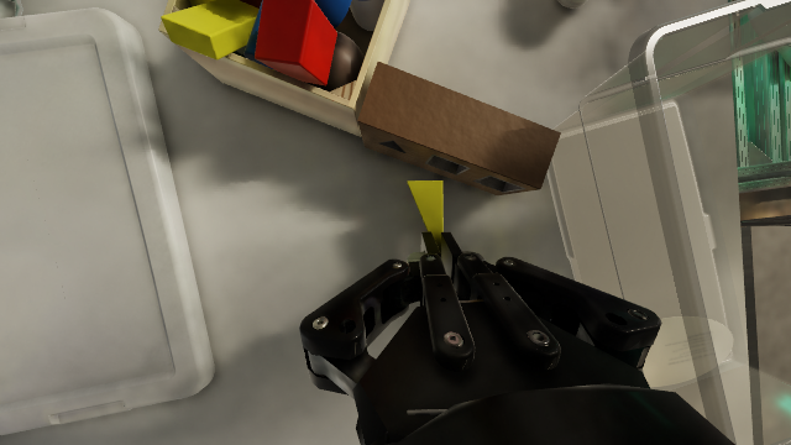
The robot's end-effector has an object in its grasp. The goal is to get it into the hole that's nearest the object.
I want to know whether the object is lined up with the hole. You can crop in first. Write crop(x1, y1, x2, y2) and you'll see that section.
crop(380, 100, 540, 260)
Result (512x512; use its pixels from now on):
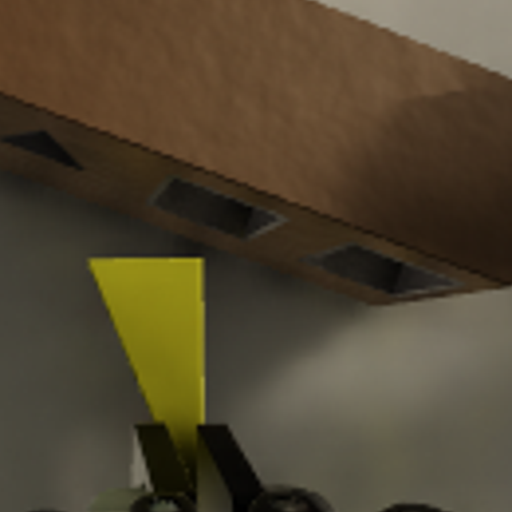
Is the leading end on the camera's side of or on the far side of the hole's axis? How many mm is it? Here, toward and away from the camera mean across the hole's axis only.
Hard to tell from this view: somewhere between 20.0 mm to the camera's side and 5.0 mm to the camera's side. A closer look or another angle would help.
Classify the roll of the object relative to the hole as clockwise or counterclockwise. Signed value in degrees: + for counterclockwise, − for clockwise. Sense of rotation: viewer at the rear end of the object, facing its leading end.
12
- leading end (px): (145, 268)
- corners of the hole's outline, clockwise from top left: (175, 177), (281, 217), (242, 238), (151, 204)
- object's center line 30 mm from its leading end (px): (145, 394)
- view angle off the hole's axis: 75°
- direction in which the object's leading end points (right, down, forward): [0.00, -1.00, 0.00]
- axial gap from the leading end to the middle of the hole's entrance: 20.7 mm
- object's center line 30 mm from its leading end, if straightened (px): (104, 387)
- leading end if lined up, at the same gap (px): (184, 289)
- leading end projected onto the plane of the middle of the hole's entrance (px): (174, 186)
